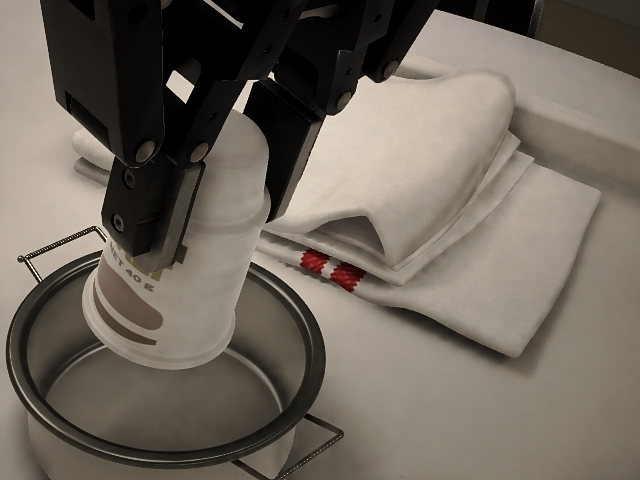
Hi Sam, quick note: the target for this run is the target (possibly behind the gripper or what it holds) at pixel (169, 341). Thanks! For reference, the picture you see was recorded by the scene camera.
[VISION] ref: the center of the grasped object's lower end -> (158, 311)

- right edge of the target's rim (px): (308, 350)
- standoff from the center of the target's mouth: 20.3 mm
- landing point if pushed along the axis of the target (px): (155, 359)
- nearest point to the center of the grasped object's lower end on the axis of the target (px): (172, 293)

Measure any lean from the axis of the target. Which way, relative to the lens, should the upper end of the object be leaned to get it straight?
Away from the lens

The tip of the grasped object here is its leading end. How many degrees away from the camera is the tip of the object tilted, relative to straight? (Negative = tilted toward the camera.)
3°

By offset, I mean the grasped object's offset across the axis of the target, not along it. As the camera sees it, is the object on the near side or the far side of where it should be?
the near side

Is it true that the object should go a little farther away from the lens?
Yes
